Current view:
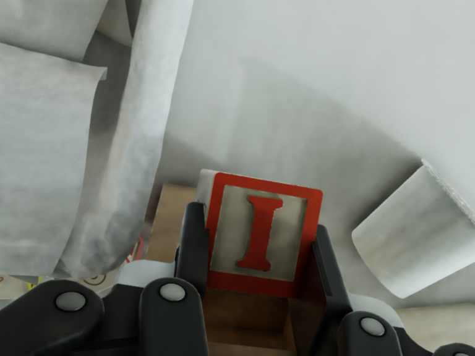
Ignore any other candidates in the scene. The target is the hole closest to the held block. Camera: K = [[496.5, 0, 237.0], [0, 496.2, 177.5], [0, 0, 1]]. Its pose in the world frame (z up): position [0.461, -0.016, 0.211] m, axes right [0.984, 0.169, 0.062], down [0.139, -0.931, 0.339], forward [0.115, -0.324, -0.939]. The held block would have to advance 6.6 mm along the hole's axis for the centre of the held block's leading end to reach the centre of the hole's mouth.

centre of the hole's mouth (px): (250,310)
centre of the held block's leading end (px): (239,278)
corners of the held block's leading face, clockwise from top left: (183,261), (273,273), (304,300), (195,286)
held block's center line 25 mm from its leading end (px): (254,193)
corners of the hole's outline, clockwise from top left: (199,275), (293,287), (312,353), (196,340)
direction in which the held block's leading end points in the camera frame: [-0.17, 0.98, 0.01]
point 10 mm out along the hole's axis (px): (257,280)
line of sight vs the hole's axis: 57 degrees
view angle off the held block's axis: 78 degrees
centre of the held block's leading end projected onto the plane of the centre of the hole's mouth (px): (235,298)
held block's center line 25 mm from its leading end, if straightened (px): (254,199)
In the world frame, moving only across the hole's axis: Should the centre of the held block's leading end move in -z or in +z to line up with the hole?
+z
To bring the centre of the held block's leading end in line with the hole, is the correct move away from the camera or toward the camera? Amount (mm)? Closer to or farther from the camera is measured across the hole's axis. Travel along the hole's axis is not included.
toward, 4.5 mm
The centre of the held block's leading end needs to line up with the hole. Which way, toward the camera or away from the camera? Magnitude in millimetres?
toward, 4.5 mm
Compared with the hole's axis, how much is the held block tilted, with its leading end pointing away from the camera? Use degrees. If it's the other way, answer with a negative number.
-18
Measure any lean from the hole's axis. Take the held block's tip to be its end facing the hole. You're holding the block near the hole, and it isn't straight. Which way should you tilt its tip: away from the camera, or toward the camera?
away
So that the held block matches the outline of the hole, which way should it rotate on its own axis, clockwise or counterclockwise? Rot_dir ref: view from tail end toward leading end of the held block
clockwise
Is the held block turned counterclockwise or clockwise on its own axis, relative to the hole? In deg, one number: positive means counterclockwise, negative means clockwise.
6
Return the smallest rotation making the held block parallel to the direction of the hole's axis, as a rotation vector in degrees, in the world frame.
[18, 0, 2]
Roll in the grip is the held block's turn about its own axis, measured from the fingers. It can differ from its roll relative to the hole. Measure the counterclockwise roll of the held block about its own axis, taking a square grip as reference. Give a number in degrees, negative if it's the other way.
5
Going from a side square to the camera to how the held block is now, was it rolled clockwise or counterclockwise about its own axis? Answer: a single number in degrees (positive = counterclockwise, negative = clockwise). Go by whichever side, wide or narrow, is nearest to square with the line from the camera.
14
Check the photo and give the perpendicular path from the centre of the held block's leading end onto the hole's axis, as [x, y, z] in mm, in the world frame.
[4.2, 0.0, 5.4]
